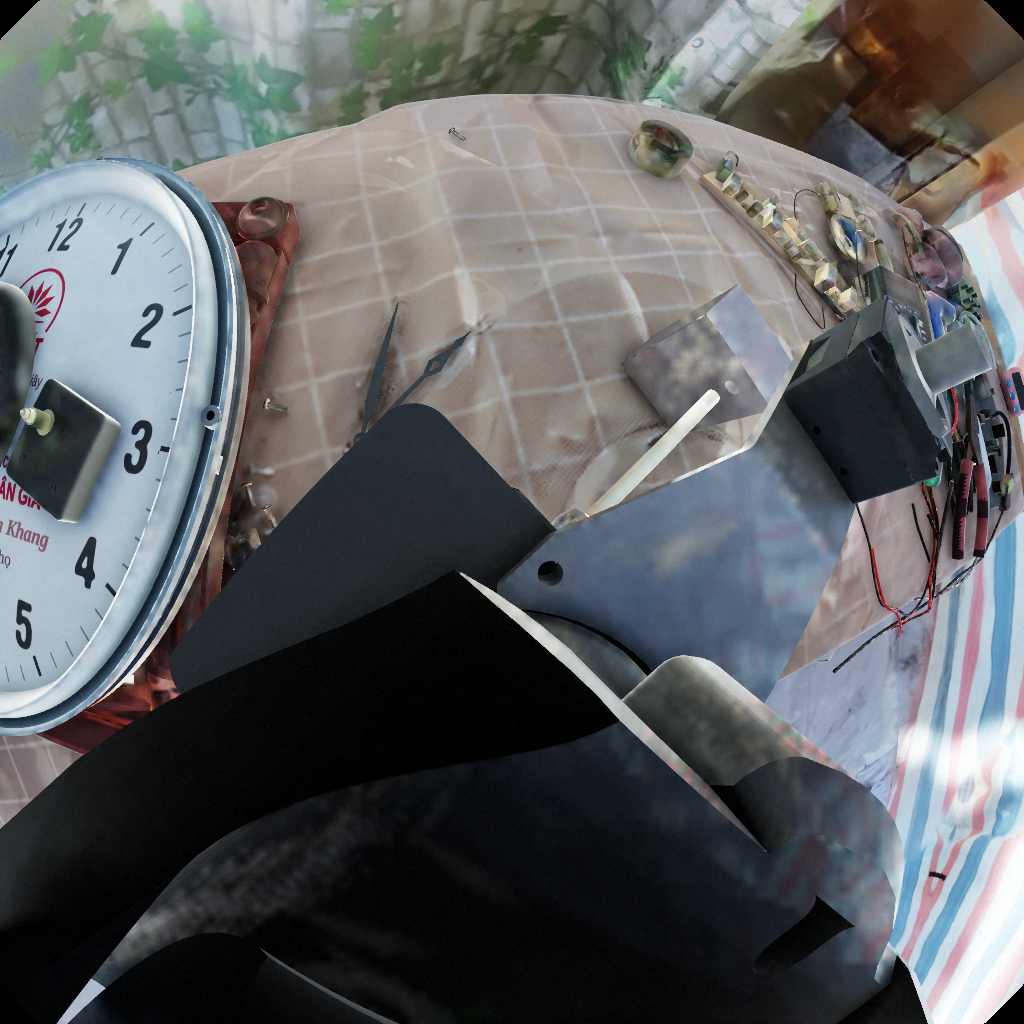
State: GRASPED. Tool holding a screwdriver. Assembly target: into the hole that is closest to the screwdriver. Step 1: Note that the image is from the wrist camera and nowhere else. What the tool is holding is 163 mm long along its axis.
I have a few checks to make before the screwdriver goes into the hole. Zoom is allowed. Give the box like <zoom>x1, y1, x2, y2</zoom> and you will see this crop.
<zoom>650, 360, 750, 460</zoom>
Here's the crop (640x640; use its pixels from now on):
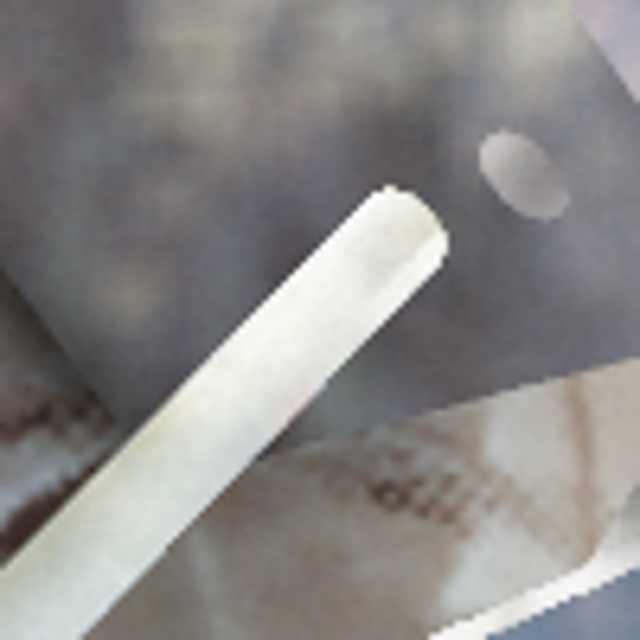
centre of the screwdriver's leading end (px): (407, 226)
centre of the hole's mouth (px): (523, 176)
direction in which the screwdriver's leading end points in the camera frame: [0.70, -0.68, 0.21]
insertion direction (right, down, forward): [0.71, -0.67, 0.22]
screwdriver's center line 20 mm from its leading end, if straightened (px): (246, 402)
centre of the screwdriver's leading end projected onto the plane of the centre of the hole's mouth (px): (486, 140)

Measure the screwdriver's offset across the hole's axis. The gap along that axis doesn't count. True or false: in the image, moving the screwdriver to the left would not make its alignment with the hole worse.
False
